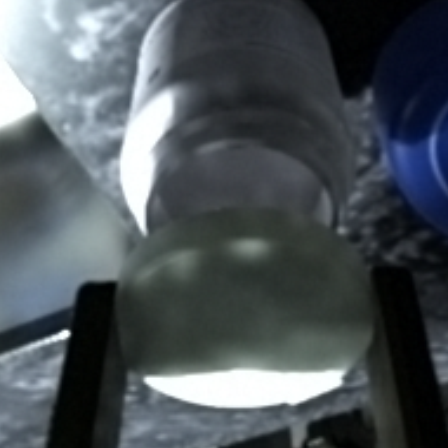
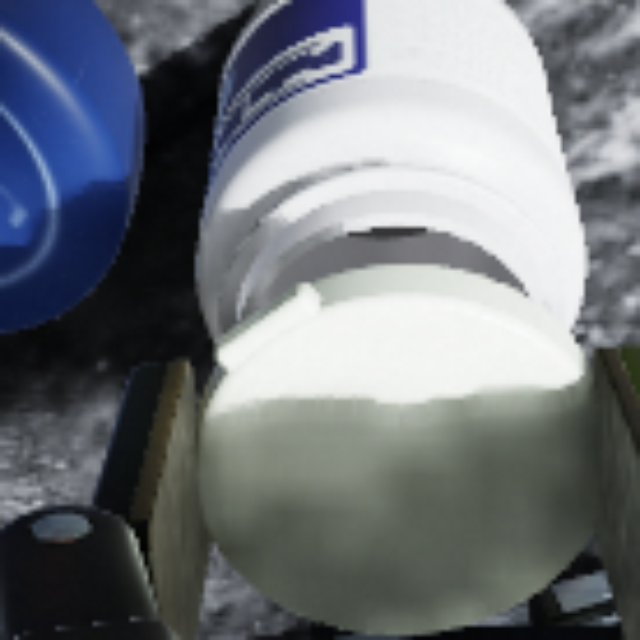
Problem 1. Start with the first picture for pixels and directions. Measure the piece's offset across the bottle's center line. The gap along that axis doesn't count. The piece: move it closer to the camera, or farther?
Closer

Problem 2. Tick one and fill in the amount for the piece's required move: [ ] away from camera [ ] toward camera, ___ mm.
Toward camera, 1.6 mm

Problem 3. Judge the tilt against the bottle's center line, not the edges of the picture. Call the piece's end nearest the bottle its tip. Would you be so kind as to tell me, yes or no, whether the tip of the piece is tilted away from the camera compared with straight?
No

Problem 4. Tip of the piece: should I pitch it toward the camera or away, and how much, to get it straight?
Away, 4°
